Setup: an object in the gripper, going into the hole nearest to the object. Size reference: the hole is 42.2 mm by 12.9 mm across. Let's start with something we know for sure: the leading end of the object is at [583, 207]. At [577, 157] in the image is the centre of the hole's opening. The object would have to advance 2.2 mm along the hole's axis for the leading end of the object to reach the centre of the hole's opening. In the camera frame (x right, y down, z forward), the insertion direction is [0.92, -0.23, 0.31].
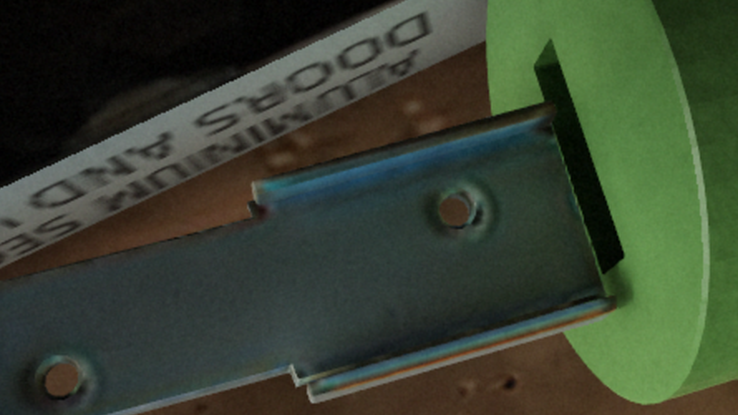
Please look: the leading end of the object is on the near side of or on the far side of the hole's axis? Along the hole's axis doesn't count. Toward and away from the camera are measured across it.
Near side
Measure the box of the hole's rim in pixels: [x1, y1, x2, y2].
[532, 36, 625, 275]
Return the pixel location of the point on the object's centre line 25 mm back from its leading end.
[450, 243]
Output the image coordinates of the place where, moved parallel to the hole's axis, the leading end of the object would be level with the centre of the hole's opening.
[594, 204]
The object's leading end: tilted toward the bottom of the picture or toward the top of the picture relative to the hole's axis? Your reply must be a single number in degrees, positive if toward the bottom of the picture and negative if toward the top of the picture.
-1
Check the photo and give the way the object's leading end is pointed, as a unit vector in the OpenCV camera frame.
[0.94, -0.26, 0.24]
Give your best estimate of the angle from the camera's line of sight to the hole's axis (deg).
69
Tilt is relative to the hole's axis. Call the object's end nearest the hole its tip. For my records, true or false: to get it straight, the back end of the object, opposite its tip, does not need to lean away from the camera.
True
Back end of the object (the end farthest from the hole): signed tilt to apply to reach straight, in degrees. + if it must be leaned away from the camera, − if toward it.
-4°
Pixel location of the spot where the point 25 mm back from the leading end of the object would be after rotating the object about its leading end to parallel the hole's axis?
[451, 239]
